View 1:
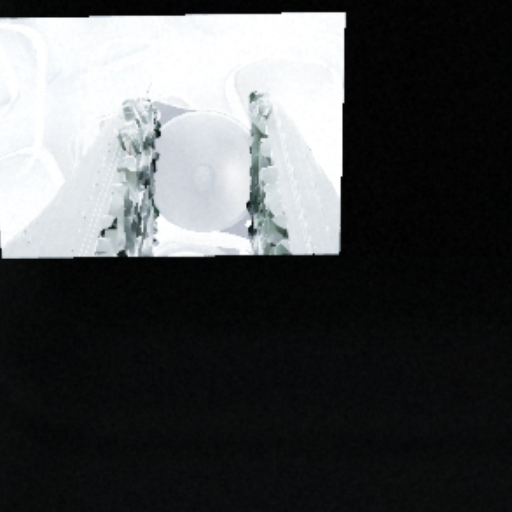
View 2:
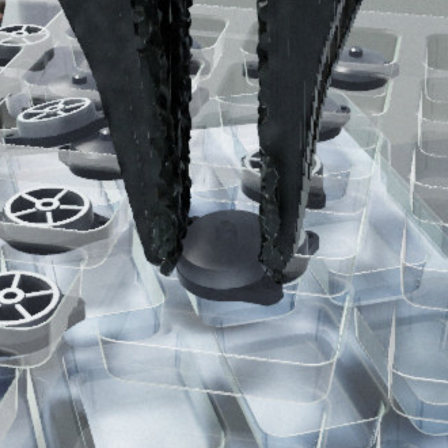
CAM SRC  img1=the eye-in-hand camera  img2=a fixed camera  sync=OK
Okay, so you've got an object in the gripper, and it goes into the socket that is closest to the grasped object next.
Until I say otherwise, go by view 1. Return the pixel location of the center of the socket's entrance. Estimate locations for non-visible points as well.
(208, 130)
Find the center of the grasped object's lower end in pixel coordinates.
(203, 167)
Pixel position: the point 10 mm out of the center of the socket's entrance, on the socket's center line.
(202, 148)
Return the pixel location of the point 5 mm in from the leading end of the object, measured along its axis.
(203, 173)
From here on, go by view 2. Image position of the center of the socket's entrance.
(225, 305)
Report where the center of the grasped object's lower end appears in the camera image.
(230, 264)
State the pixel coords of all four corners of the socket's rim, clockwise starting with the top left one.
(130, 254), (353, 278), (336, 366), (86, 335)
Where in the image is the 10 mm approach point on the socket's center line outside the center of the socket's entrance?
(225, 257)
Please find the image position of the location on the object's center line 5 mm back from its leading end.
(227, 242)
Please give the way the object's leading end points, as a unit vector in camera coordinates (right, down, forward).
[0.08, 0.75, 0.65]
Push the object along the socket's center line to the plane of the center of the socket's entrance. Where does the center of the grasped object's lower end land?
(230, 292)
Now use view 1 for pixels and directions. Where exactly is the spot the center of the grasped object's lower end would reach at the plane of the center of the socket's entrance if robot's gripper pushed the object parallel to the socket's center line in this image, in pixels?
(206, 157)
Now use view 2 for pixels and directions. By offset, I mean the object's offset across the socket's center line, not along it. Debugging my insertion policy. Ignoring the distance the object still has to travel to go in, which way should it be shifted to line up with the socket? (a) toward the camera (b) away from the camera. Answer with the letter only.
a
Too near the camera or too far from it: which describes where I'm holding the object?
Too far from it.
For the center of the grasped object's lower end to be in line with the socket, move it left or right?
Left
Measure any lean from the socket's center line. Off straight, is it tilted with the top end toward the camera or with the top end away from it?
Top toward
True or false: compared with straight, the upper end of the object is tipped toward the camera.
True
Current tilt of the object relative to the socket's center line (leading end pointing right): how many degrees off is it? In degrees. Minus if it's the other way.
6.0
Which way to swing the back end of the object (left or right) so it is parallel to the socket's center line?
Right
